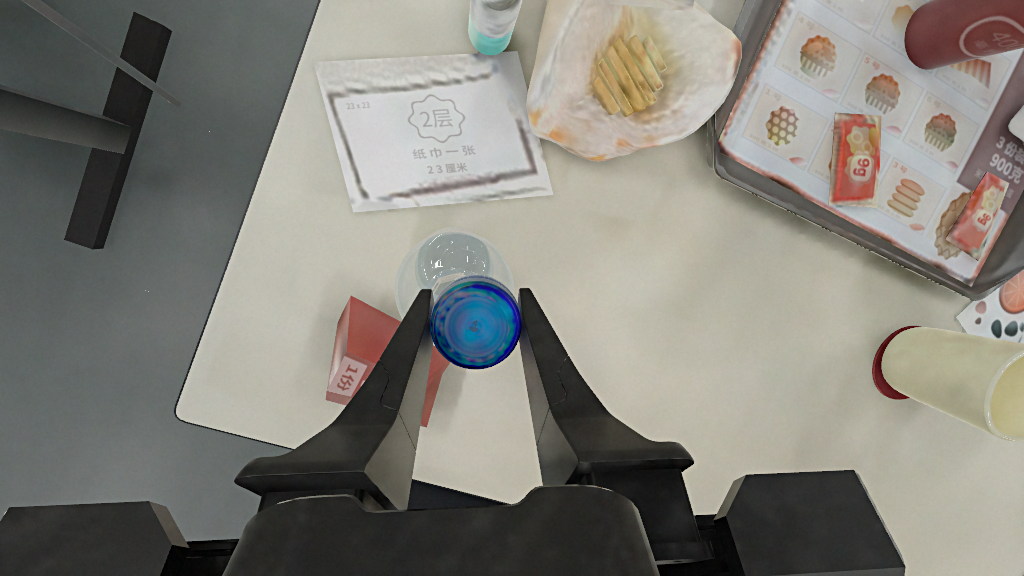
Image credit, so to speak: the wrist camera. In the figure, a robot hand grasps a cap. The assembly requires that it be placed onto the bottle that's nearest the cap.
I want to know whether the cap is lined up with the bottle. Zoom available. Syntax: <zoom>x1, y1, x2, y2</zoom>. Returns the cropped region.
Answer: <zoom>390, 220, 560, 390</zoom>
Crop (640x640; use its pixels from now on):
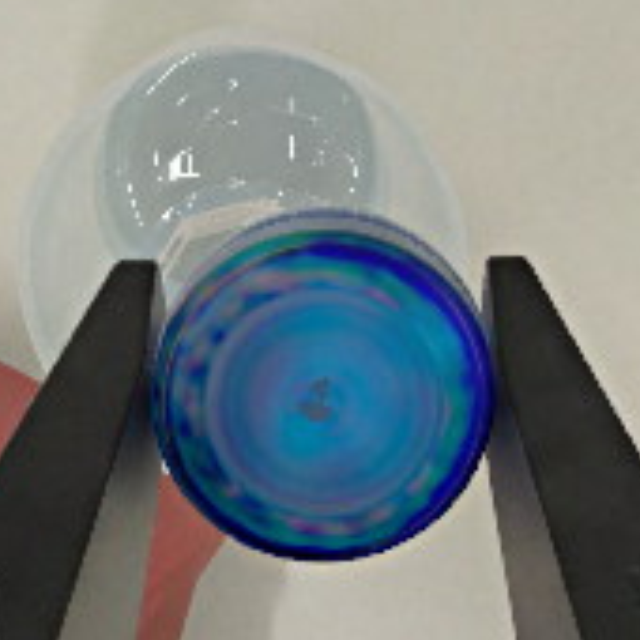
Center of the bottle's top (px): [250, 318]
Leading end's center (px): [325, 363]
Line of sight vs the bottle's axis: 12°
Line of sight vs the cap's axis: 14°
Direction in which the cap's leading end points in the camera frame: [-0.08, -0.17, 0.98]
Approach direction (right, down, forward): [-0.14, -0.17, 0.98]
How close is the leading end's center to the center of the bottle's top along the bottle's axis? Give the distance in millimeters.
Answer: Unclear when looking along the axis: roughly 24 to 44 mm. A side view would settle it.
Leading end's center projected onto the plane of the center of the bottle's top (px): [308, 293]
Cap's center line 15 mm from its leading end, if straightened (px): [335, 402]
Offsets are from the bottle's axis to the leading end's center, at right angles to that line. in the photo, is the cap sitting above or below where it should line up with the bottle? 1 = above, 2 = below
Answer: 1
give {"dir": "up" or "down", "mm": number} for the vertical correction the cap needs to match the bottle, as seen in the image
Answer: {"dir": "down", "mm": 3.1}
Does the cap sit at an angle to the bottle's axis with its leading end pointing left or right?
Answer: Right
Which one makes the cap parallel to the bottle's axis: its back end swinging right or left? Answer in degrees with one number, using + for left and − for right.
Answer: -4
